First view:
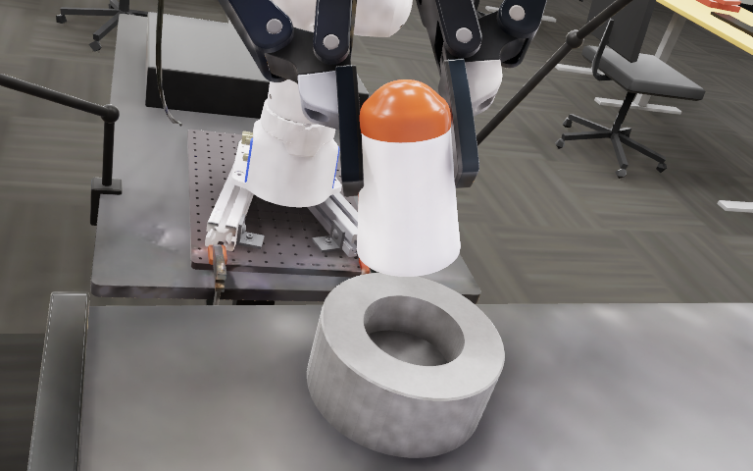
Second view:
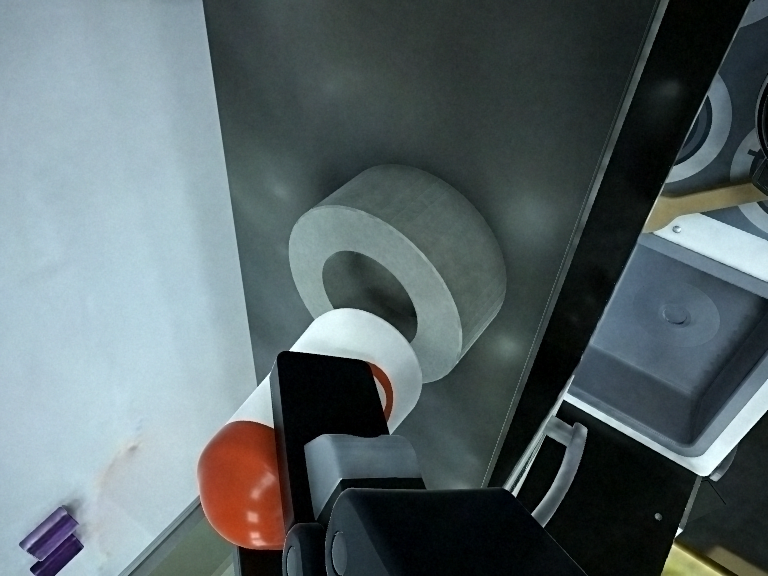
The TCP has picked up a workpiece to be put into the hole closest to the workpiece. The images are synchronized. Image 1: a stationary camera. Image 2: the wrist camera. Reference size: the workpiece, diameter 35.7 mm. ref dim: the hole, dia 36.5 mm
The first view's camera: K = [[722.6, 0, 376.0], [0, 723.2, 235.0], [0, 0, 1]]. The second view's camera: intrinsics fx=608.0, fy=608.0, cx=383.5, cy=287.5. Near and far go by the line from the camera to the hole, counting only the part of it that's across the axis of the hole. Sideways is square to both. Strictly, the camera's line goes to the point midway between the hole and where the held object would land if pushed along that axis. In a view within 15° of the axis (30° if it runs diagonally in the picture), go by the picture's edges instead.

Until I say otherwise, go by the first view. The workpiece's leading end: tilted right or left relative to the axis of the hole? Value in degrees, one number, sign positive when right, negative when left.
16
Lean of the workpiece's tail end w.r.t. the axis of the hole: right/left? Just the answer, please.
left
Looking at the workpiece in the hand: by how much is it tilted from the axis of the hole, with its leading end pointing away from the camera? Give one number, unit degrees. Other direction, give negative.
-1
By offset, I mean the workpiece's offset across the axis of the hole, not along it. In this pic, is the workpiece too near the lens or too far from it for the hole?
Too far
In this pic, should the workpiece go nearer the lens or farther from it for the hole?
Nearer
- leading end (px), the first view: (408, 252)
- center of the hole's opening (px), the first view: (414, 328)
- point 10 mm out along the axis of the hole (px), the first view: (421, 306)
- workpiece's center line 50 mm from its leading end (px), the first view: (404, 113)
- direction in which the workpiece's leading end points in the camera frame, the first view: [0.04, 0.88, 0.47]
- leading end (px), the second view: (363, 363)
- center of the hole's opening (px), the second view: (368, 301)
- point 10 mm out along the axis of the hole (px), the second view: (348, 320)
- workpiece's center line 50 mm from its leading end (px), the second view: (257, 490)
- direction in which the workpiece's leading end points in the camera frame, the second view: [0.42, -0.43, 0.80]
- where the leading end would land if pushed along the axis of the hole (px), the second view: (408, 316)
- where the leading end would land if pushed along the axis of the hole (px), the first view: (393, 301)
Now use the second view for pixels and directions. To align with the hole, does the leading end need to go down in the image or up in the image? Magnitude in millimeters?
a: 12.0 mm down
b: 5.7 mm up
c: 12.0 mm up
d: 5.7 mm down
c
